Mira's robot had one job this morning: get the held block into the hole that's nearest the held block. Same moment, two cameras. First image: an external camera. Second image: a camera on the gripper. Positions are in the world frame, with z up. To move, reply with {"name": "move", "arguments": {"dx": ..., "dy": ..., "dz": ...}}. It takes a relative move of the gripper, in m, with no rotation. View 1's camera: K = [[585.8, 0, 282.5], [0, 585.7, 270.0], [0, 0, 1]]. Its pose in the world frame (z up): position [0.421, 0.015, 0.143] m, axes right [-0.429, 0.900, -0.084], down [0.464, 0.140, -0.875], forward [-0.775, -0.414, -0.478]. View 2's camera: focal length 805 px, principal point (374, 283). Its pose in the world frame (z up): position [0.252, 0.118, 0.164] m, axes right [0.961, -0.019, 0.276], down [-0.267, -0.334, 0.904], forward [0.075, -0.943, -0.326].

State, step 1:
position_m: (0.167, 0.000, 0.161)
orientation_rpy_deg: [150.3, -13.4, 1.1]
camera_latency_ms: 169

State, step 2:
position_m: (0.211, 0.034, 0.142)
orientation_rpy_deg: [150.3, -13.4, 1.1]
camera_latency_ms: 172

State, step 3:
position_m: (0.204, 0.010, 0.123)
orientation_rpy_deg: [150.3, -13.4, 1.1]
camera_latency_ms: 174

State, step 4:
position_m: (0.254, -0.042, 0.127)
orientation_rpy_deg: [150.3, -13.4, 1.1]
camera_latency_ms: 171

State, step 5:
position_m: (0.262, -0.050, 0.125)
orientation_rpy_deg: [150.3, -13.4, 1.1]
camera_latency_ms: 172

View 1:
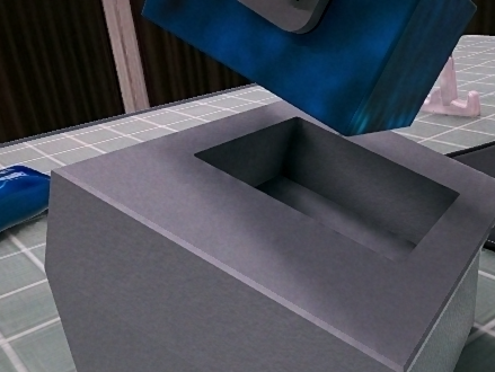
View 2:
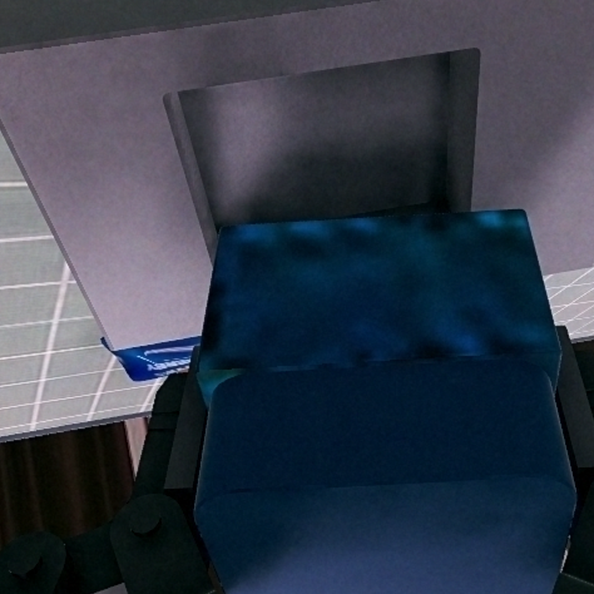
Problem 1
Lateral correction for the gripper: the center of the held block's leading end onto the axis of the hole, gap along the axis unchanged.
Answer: {"name": "move", "arguments": {"dx": -0.003, "dy": 0.021, "dz": -0.008}}
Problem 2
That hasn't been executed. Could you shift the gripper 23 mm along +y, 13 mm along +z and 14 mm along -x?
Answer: {"name": "move", "arguments": {"dx": -0.014, "dy": 0.023, "dz": 0.013}}
